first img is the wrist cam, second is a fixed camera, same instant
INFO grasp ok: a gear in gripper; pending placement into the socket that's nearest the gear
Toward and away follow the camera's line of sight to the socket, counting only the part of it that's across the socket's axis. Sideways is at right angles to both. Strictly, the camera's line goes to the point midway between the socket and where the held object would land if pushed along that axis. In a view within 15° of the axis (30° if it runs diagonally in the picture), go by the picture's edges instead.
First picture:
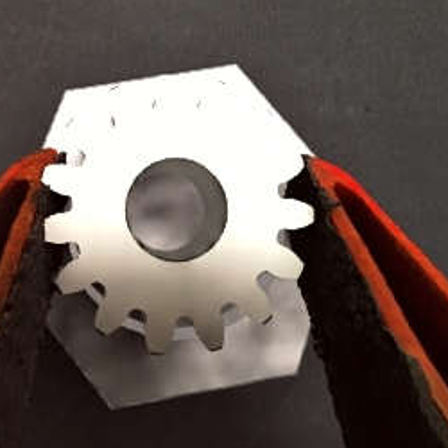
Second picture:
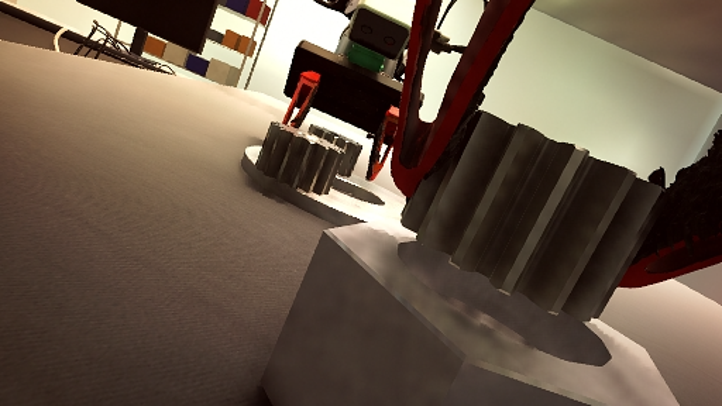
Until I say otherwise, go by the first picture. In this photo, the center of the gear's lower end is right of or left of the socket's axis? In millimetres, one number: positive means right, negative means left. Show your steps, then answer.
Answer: Leading end at [165, 211], socket at [177, 227]
Gap along the axis ≈ 4.7 mm
Pushed straight in, it lands at [164, 211]
Its miss has a component of 12.8 px left
Scale that way ≈ 4.88 px/mm
Offset = 12.8 / 4.88 = 2.6 mm
Answer: -2.6
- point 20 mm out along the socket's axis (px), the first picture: [186, 230]
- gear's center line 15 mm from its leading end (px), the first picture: [171, 209]
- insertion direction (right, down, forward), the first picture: [-0.03, 0.16, 0.99]
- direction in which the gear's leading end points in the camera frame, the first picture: [-0.04, 0.17, 0.99]
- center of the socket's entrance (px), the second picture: [497, 292]
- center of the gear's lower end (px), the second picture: [492, 261]
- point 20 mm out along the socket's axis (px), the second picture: [544, 203]
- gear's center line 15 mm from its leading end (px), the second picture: [526, 196]
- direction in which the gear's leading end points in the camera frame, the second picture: [-0.40, 0.90, 0.18]
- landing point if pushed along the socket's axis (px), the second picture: [482, 281]
